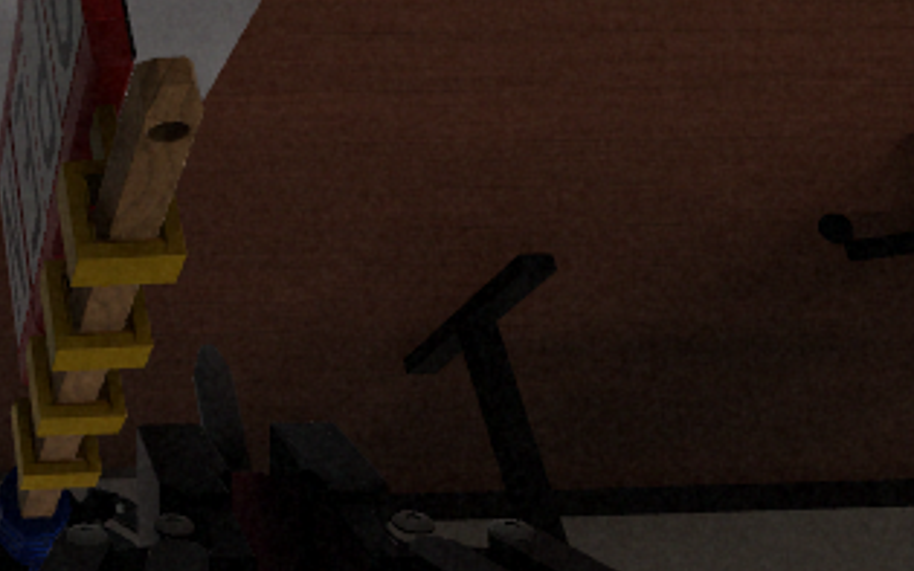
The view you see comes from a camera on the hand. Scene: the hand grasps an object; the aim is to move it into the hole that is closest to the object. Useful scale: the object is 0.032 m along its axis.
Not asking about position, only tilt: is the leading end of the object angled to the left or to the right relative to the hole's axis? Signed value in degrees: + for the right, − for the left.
1

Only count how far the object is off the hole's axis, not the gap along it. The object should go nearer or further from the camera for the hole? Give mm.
Further, 3.3 mm.
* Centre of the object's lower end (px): (207, 346)
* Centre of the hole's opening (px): (168, 132)
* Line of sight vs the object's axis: 67°
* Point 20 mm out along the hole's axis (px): (193, 256)
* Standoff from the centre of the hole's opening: 34.1 mm
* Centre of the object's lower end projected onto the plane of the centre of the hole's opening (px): (161, 123)
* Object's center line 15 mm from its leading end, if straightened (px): (230, 459)
